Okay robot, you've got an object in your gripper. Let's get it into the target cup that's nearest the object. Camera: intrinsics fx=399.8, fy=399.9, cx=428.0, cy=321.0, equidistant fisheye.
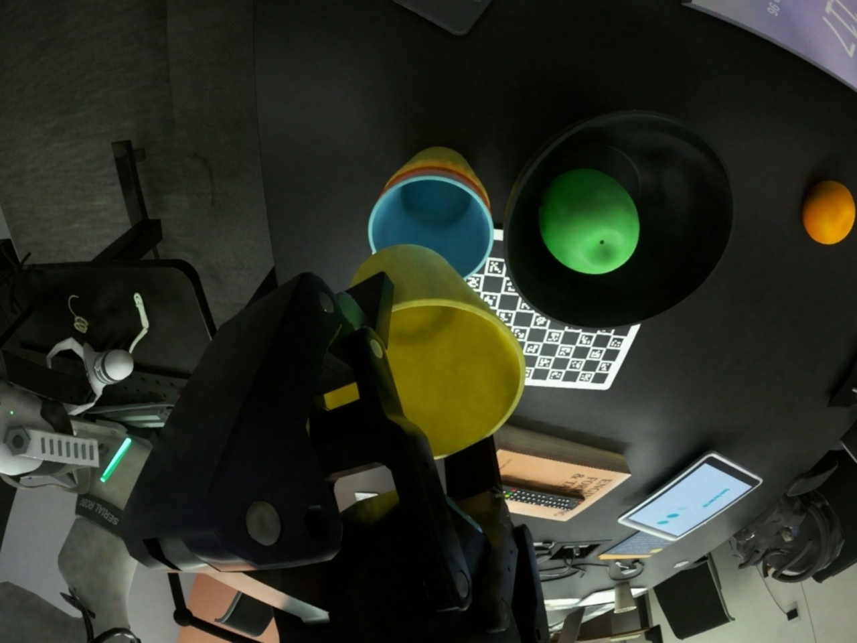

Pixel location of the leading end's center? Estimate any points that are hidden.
(404, 294)

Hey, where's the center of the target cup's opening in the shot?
(430, 236)

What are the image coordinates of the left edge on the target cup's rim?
(371, 226)

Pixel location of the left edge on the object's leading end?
(350, 290)

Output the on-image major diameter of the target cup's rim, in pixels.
118

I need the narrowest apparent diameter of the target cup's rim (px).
104

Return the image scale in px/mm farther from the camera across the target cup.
1.5

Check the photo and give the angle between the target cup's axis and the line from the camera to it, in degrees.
26

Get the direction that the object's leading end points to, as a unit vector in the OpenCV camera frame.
[-0.14, -0.51, 0.85]

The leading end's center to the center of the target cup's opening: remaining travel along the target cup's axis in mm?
47.6 mm

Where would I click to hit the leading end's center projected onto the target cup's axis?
(425, 276)

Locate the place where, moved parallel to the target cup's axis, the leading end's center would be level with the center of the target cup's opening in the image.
(412, 251)

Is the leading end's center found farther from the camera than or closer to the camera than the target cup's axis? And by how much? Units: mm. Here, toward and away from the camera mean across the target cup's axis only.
13.1 mm farther

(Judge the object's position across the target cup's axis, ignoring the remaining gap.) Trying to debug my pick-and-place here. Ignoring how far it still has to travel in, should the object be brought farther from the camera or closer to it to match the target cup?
Closer

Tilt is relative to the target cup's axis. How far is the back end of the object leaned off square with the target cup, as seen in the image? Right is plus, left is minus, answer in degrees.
10°

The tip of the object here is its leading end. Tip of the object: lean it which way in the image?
Right

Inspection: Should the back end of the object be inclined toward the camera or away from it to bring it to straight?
The back end should be inclined 9° away from the camera.

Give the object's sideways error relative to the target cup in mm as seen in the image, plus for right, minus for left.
-9.3 mm
